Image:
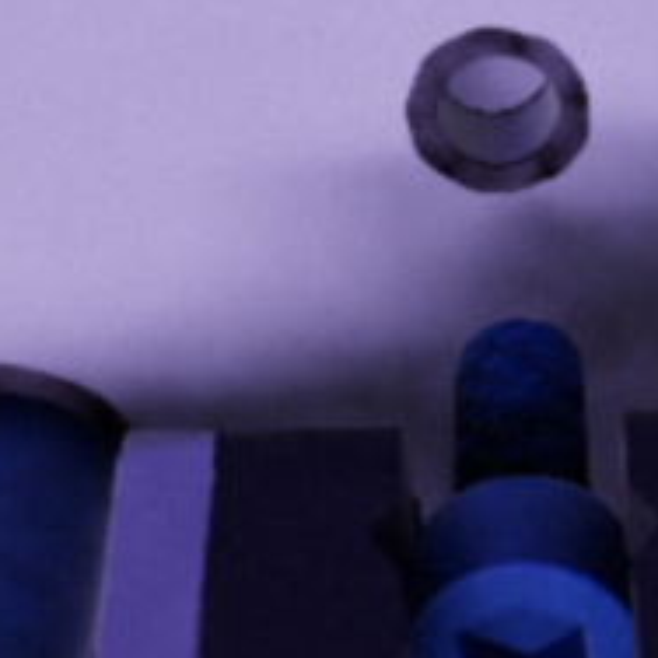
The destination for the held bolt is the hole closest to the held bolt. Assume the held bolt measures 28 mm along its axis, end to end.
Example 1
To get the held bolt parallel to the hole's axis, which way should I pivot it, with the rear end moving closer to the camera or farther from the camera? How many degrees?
1° closer

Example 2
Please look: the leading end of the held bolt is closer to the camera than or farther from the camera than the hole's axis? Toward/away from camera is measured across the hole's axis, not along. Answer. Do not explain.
Farther

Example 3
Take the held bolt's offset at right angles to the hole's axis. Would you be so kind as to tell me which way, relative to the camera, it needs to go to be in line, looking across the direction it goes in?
Toward the camera

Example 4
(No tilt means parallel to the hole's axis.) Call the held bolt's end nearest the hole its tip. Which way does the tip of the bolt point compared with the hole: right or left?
Right

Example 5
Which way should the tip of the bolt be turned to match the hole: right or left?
Left

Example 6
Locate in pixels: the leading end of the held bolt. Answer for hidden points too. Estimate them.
[519, 367]

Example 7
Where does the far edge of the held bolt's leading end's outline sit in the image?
[524, 419]

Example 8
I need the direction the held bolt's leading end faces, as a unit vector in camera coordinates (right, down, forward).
[-0.01, -0.53, 0.85]

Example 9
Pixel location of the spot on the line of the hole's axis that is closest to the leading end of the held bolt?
[512, 275]

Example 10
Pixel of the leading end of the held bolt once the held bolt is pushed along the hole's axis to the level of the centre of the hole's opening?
[504, 195]
